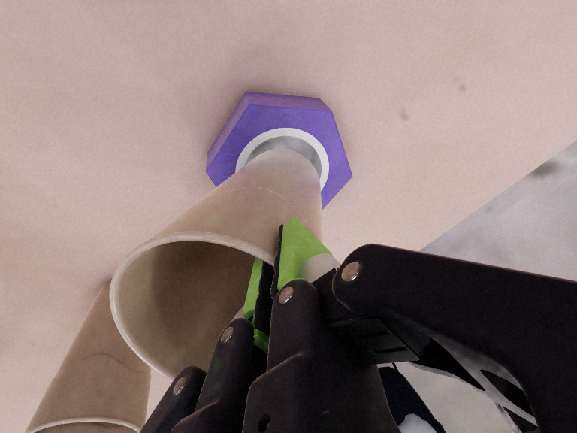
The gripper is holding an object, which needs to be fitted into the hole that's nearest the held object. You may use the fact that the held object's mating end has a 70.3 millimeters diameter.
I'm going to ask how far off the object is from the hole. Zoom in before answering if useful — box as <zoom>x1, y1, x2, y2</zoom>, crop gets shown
<zoom>170, 110, 470, 410</zoom>
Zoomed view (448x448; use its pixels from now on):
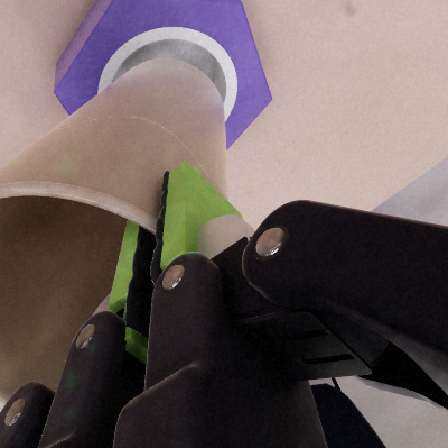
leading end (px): [167, 114]
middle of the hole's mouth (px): [169, 96]
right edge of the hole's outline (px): [225, 77]
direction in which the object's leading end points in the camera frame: [0.15, -0.45, 0.88]
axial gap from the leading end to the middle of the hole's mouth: 12.3 mm
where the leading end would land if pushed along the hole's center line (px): [164, 104]
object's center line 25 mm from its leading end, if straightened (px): [174, 137]

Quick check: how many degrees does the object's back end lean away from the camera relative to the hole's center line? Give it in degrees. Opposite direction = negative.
-14

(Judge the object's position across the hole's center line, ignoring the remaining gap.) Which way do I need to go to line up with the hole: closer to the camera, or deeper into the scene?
Closer to the camera.

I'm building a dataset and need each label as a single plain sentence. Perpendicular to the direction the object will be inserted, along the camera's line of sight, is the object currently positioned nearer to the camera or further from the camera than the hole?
It is positioned further from the camera.
